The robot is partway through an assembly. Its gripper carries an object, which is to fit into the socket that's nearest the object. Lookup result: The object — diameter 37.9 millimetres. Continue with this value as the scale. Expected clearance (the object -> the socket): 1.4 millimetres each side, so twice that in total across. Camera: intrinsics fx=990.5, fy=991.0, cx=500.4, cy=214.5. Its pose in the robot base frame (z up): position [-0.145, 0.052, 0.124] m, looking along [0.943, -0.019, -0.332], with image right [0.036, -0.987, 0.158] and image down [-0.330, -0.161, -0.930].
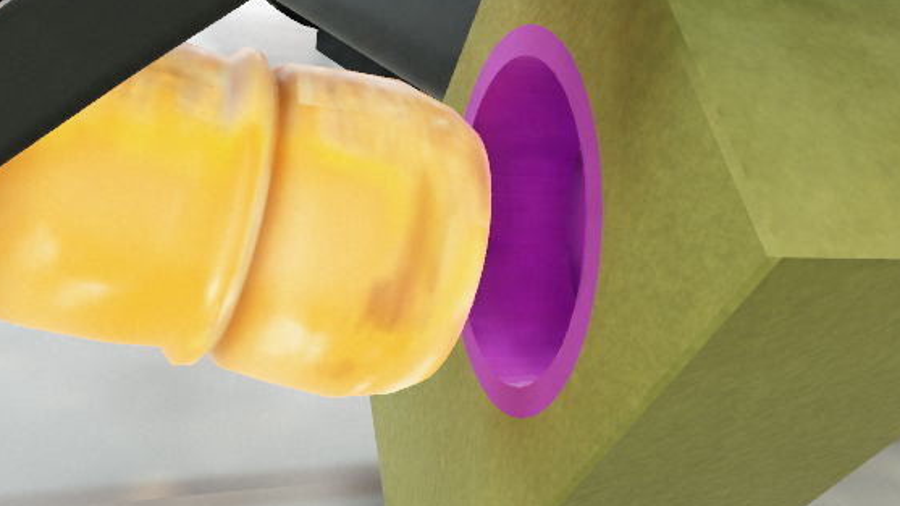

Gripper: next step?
Tilt the object's tail end 11° toward the bottom of the picture and 3° away from the viewer, pivoting on its leading end. Shift the object 4 mm toward the top of the picture and 2 mm toward the viewer. Then guide it straight in.

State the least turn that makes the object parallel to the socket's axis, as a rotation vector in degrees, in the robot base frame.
[-10, -4, 1]

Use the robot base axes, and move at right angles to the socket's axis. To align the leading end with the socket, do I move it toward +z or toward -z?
+z

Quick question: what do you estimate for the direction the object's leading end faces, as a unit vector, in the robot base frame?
[0.35, -0.92, -0.19]

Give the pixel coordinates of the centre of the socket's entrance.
(512, 220)

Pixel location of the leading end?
(441, 254)

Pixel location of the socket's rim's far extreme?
(458, 221)

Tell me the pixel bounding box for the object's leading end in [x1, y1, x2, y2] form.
[392, 126, 502, 385]

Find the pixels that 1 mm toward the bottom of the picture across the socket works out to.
8.0

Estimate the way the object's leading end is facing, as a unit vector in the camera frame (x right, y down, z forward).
[0.89, 0.21, 0.41]

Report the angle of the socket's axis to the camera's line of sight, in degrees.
68°

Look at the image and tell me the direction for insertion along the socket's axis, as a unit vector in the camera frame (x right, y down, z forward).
[0.93, 0.03, 0.37]

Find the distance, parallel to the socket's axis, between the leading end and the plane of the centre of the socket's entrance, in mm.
9 mm

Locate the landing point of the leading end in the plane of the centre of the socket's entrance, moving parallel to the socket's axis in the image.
(506, 255)
